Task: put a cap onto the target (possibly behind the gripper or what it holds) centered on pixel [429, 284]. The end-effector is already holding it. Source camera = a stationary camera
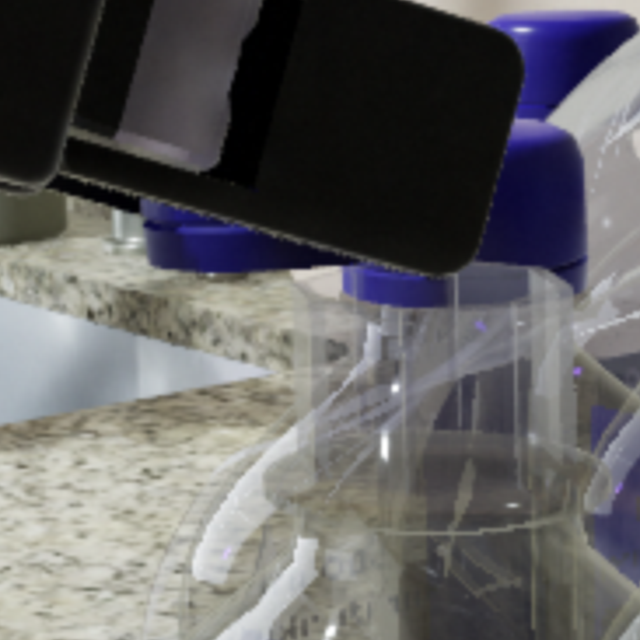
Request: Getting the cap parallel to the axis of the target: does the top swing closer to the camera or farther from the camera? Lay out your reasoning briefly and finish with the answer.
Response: If it were straight, the cap would be seen about 80° from end-on
It's seen about 84° from end-on
Its top leans 84 - 80 = 4° farther from the camera, so its bottom points closer to the camera
So: Closer

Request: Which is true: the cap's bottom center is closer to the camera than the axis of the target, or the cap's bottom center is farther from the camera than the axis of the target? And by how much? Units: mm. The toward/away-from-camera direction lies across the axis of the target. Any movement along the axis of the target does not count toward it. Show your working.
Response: Bottom at x=314, y=248, target at x=429, y=284
Gap along the axis ≈ 3.5 mm
Pushed straight on, it lands at x=315, y=285
Its miss has a component of 1.2 px farther from the camera
Scale that way ≈ 2.04 px/mm
Offset = 1.2 / 2.04 = 0.6 mm
So: 0.6 mm farther

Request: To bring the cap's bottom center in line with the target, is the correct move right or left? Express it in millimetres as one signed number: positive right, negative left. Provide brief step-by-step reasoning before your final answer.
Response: Bottom at x=314, y=248, target at x=429, y=284
Gap along the axis ≈ 3.5 mm
Pushed straight on, it lands at x=315, y=285
Its miss has a component of 114.1 px left
Scale that way ≈ 11.02 px/mm
Offset = 114.1 / 11.02 = 10.4 mm
So: 10.4

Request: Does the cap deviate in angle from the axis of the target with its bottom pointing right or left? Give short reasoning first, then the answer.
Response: Bottom at x=314, y=248
10 mm back along its center line: x=304, y=139
If it were straight, that would be at x=310, y=140
The difference has a component of 5.7 px left
At about 11.0 px/mm, that's 5.7 / 11.0 = 0.5 mm
Its top leans asin(0.5 / 10) = 3° that way, so its bottom points right
So: Right
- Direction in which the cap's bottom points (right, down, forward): [0.09, 0.99, 0.05]
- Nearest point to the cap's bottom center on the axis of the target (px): x=428, y=246
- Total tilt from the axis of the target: 4°
